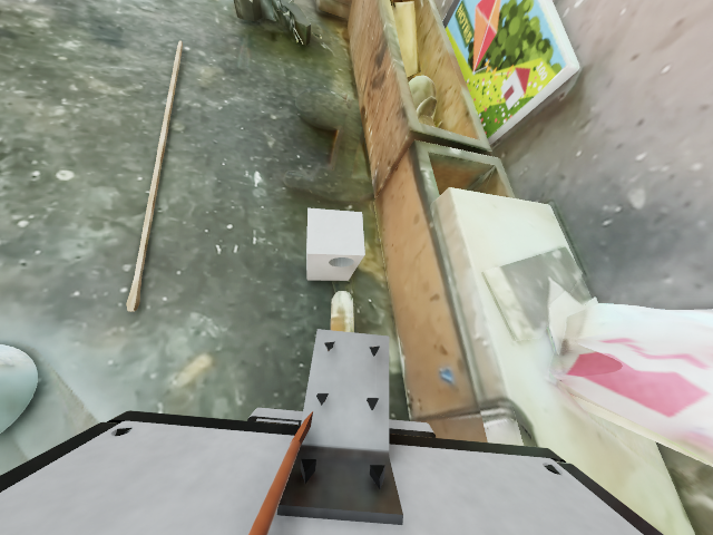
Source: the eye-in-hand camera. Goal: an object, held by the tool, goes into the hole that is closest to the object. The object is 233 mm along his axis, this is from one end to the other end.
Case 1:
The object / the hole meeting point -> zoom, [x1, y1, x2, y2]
[280, 240, 400, 360]
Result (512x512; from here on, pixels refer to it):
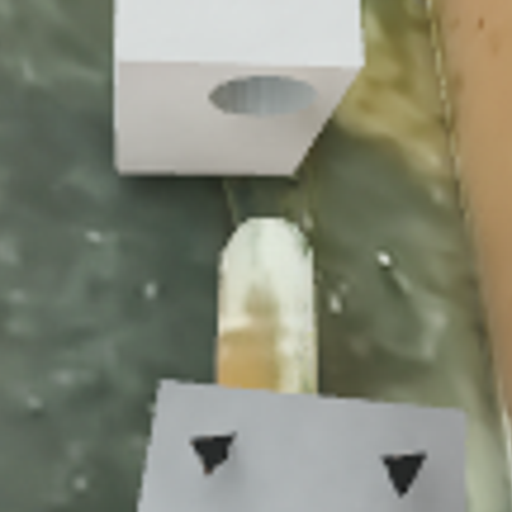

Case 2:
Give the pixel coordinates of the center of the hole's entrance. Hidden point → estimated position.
(263, 97)

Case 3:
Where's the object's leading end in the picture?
(267, 224)

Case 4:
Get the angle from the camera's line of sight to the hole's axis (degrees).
69.9

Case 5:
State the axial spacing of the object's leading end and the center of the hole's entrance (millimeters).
26

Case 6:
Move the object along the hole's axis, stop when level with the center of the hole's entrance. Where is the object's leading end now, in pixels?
(263, 102)

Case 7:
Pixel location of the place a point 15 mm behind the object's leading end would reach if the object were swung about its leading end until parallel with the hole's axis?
(269, 299)

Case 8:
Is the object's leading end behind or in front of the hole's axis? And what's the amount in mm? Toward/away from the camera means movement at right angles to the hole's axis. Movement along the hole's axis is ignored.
Hard to tell from this view: somewhere between 4 mm in front and 8 mm behind. I'd look again from closer, or from another side.

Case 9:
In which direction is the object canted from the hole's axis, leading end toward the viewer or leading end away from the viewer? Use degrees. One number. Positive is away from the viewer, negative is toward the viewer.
-0.5
